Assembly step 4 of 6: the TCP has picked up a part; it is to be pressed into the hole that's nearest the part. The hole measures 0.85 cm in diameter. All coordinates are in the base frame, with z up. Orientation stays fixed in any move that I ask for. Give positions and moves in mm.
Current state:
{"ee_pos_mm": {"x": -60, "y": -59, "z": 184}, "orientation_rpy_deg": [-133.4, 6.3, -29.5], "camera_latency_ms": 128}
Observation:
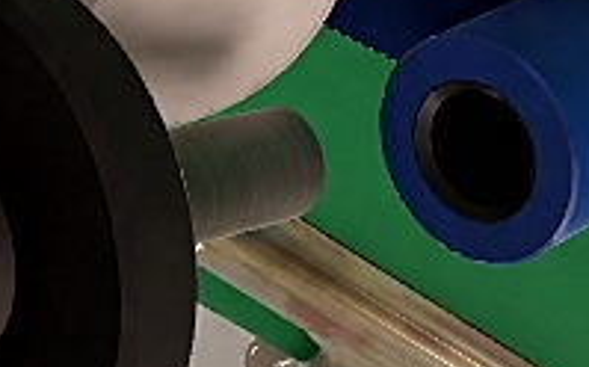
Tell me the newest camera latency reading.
128 ms
